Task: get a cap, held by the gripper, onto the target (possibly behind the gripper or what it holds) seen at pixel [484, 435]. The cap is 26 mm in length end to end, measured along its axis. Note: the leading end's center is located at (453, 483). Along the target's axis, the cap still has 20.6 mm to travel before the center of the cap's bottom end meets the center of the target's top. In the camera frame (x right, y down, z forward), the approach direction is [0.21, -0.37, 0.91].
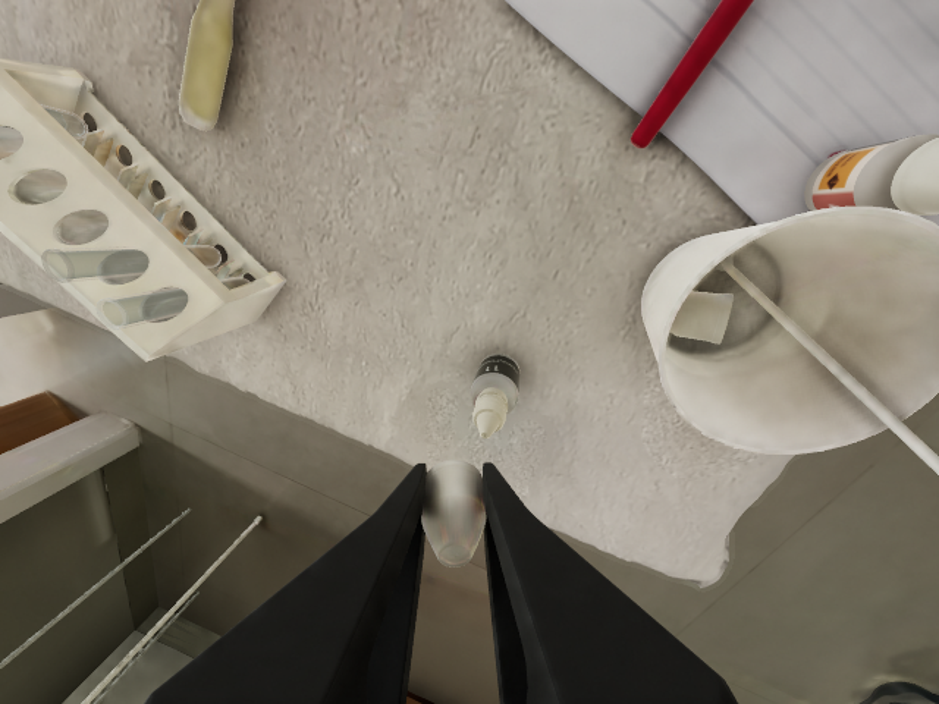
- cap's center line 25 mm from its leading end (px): (455, 553)
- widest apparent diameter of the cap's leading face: 60 px
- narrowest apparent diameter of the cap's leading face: 47 px
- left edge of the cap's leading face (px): (423, 478)
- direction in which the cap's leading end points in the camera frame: [-0.06, -0.37, 0.93]
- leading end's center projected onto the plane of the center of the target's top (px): (466, 444)
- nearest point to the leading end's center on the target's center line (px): (474, 474)

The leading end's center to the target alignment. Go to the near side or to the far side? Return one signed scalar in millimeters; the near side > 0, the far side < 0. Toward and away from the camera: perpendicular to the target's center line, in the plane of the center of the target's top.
6.5

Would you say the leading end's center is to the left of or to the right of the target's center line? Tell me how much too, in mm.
left, 5.4 mm

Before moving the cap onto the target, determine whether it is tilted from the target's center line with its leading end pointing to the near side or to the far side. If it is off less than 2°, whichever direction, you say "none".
far side

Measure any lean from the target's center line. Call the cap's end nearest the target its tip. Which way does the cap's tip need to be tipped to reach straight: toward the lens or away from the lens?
Toward the lens, by 4°.

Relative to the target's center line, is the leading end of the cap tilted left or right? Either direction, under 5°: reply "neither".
left

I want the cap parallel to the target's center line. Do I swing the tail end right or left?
left
